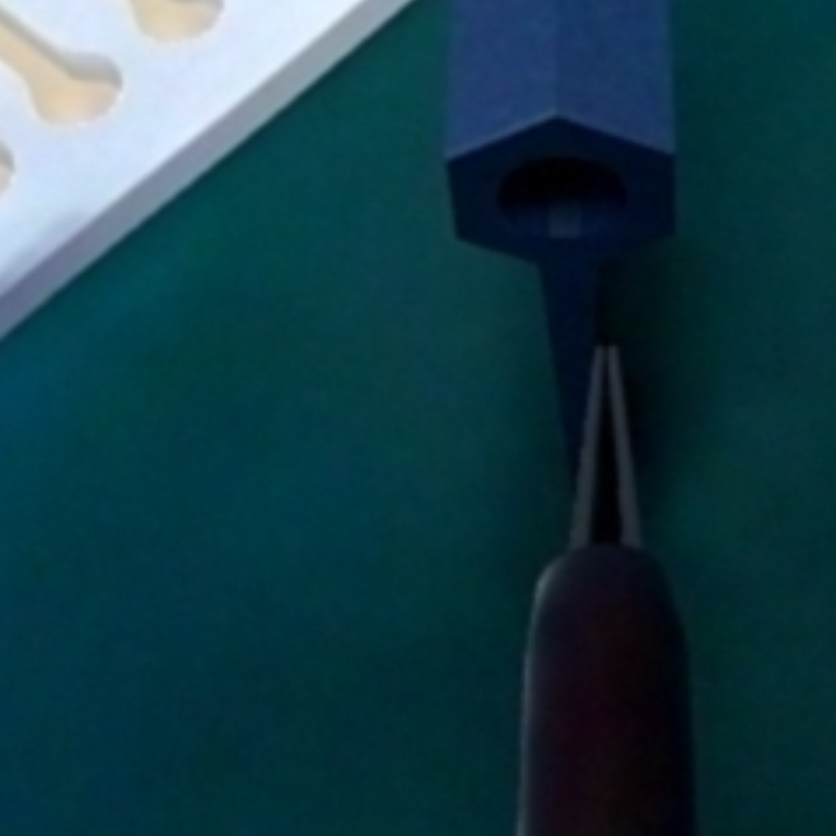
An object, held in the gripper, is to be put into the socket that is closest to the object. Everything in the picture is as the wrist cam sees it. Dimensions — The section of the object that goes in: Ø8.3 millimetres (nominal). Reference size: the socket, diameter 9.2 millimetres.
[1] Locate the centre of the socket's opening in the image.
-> (562, 198)
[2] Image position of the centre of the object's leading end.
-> (606, 351)
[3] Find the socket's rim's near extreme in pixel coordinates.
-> (561, 157)
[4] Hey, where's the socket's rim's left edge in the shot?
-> (497, 198)
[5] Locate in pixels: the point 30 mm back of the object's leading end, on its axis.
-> (608, 690)
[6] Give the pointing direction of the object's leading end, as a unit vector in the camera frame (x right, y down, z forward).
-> [0.05, -0.43, 0.90]
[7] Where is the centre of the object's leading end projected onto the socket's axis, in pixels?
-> (562, 356)
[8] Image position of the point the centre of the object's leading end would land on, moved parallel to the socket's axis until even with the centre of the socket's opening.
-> (604, 192)
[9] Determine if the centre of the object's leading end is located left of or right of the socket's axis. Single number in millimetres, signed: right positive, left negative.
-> 3.0
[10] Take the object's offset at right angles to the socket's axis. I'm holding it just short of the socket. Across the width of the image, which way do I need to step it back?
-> To the left.
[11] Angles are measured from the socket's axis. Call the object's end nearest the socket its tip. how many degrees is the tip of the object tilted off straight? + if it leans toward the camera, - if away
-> -20°
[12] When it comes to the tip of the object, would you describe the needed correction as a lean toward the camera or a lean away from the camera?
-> Toward
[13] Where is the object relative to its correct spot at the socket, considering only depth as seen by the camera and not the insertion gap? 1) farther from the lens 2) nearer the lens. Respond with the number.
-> 2
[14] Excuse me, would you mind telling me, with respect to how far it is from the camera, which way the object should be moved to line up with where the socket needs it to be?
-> Farther from the camera
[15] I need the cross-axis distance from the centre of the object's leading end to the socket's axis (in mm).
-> 3.0 mm
